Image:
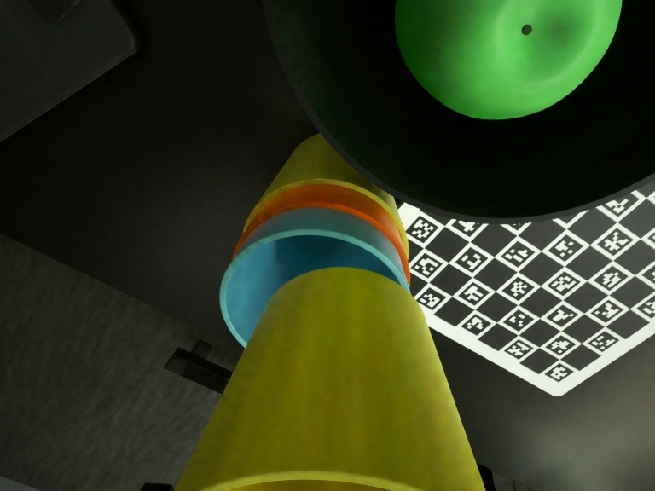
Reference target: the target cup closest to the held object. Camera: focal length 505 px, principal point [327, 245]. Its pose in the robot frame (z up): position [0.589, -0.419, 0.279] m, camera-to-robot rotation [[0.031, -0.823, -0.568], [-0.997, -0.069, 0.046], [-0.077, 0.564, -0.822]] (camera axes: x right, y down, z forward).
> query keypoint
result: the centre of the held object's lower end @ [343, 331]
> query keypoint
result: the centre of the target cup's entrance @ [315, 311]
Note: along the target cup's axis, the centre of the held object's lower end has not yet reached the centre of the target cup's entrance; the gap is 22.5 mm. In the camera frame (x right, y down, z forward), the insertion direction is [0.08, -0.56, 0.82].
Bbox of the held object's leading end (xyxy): [263, 264, 426, 388]
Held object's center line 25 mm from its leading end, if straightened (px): [339, 388]
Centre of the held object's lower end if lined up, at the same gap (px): [309, 352]
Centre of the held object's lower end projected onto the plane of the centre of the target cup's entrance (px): [346, 290]
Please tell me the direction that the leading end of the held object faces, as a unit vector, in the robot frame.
[-0.04, 0.00, -1.00]
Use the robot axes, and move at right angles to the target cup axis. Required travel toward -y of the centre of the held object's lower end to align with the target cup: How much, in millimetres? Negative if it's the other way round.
-12.1
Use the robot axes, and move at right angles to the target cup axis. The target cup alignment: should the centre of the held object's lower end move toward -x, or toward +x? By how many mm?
11.7 mm -x
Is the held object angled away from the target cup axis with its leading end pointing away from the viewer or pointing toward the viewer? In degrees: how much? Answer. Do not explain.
2 degrees away
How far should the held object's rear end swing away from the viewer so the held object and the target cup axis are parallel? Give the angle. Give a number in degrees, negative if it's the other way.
2
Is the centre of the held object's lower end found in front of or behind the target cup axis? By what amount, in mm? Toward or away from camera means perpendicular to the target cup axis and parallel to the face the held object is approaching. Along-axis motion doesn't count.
12.3 mm in front
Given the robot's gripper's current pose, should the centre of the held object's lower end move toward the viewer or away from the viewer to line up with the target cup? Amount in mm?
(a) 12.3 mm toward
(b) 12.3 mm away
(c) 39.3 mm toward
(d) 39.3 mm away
b
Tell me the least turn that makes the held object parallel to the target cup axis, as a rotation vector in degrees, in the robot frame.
[0, -2, 0]
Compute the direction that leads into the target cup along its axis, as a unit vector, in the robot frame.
[0.00, 0.00, -1.00]
